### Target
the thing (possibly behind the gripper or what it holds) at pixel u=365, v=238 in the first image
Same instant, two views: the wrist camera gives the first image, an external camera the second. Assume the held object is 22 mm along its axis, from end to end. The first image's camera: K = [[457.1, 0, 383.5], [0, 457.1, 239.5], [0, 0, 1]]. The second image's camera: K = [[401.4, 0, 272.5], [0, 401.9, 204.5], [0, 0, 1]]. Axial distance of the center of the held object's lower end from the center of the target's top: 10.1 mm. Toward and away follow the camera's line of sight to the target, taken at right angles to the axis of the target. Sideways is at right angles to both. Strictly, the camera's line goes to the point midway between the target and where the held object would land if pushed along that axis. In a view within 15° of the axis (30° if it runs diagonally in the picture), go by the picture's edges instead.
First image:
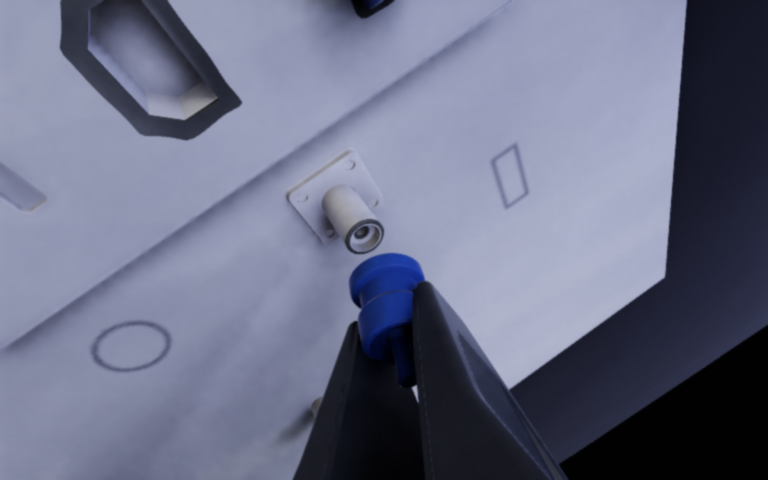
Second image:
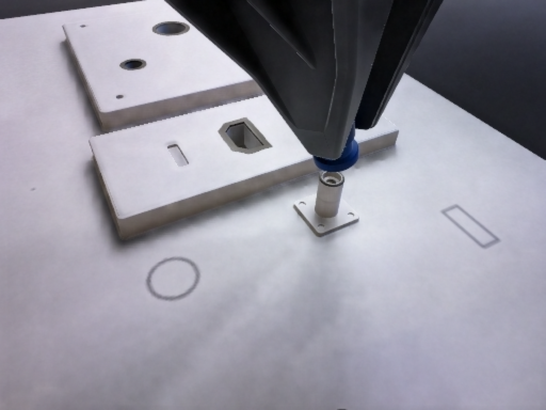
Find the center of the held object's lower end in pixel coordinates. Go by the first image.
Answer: [385, 277]

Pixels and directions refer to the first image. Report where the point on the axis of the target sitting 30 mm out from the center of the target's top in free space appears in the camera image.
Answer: [442, 346]

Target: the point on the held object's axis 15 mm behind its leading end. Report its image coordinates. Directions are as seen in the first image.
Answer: [401, 345]

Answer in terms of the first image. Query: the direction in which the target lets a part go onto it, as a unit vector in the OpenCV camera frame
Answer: [-0.42, -0.56, 0.71]

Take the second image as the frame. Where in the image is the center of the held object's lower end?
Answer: [336, 156]

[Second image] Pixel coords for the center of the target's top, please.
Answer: [331, 177]

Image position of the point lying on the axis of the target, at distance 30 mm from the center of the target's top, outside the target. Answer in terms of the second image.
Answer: [346, 94]

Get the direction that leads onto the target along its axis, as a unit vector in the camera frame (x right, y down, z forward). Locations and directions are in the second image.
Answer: [-0.03, 0.71, 0.70]

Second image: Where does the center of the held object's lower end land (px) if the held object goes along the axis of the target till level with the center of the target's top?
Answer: [331, 181]

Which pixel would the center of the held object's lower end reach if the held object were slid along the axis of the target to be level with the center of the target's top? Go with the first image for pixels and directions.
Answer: [364, 247]

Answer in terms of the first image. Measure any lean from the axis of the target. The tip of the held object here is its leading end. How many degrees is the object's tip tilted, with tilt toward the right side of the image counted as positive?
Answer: 16°

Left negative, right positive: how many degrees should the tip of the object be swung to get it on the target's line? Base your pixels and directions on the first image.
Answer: -16°

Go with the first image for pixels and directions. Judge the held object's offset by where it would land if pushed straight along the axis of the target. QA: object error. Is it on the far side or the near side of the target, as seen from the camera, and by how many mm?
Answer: Far side, 1.8 mm

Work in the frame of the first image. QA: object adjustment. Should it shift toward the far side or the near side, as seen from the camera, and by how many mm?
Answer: Near side, 1.8 mm

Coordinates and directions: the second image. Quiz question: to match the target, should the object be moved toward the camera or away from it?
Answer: Away from it

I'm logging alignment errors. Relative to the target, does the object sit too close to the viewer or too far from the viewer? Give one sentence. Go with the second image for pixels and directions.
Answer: It sits too close to the viewer.

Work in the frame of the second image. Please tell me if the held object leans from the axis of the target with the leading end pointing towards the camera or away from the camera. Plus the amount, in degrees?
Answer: Away, 10°
